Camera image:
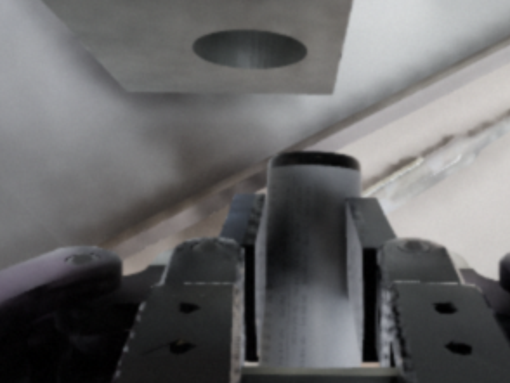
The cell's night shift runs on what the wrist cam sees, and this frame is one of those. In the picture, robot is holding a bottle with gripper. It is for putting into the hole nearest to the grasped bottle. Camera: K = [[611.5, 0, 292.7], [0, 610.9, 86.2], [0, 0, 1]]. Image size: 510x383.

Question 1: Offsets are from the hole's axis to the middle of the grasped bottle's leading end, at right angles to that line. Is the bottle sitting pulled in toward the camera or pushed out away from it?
Pushed out away from the camera, 7 mm.

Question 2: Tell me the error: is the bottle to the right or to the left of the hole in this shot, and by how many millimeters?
To the right, 17 millimeters

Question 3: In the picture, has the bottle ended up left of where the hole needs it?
No

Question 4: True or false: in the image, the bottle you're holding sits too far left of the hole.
False
